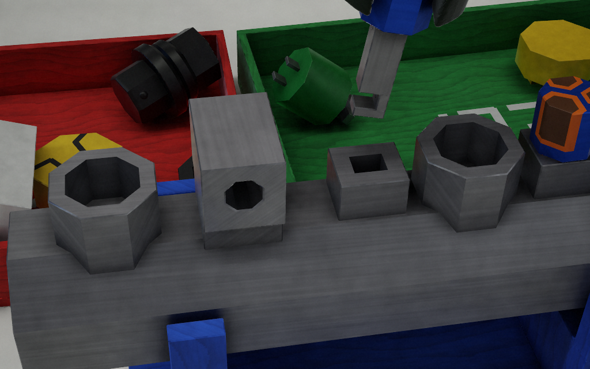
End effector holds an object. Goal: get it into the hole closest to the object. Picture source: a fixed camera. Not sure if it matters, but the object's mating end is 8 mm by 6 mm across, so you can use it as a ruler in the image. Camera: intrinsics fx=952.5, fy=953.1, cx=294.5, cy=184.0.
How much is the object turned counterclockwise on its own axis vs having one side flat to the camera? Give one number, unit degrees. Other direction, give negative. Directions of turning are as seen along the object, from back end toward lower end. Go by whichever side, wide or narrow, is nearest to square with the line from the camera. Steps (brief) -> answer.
Across its lower end, its midline runs from (350, 109) to (381, 112)
Square to the camera, that would run from (350, 106) to (381, 115)
So it's rolled about 16° counterclockwise
Answer: 16

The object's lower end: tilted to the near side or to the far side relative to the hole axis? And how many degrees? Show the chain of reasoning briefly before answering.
If it were straight, the object would be seen about 54° from end-on
It's seen about 58° from end-on
Its back end leans 58 - 54 = 4° to the far side, so its lower end points to the near side
Answer: 4° to the near side

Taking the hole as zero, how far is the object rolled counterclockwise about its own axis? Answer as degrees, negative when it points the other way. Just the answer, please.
-7

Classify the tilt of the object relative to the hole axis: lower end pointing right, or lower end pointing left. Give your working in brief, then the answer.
Lower end at (366, 110)
20 mm back along its center line: (385, 41)
If it were straight, that would be at (371, 42)
The difference has a component of 13.5 px right
At about 4.24 px/mm, that's 13.5 / 4.24 = 3.2 mm
Its back end leans asin(3.2 / 20) = 9° that way, so its lower end points left
Answer: Left

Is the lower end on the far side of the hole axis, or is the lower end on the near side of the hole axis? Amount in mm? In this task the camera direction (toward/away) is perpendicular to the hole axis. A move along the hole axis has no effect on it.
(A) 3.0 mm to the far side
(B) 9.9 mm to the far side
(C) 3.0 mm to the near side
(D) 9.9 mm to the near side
A

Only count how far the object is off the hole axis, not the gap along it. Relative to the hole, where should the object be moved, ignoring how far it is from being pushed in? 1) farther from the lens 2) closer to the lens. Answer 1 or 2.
2

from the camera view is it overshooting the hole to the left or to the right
to the left

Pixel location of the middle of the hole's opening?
(368, 163)

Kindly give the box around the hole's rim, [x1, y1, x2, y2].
[348, 153, 388, 173]

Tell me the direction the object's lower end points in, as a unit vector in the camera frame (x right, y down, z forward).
[-0.18, 0.78, 0.60]

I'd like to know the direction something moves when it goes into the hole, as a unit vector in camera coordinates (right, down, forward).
[-0.02, 0.76, 0.65]

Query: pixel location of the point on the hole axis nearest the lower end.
(372, 118)

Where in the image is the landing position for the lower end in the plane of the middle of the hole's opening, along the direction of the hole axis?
(362, 155)

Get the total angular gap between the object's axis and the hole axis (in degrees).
10
